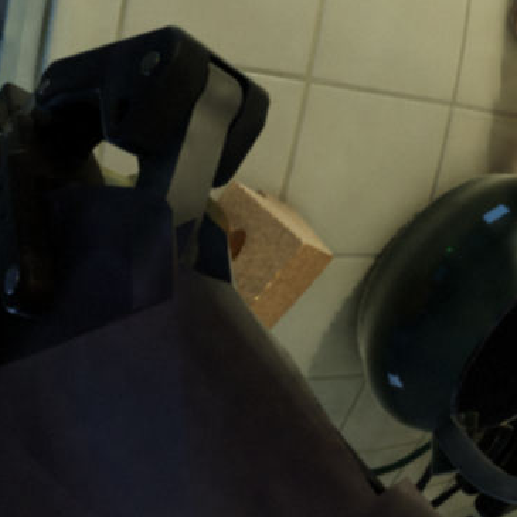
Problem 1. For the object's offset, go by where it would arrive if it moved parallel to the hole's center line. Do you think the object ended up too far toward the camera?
Yes
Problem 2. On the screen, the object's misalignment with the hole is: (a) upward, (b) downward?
(a) upward
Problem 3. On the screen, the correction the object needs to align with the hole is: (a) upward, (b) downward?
(b) downward
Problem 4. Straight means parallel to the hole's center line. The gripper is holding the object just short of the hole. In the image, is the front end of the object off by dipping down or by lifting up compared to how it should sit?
down
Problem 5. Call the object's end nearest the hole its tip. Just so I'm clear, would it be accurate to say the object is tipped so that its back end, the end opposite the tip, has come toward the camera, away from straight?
No
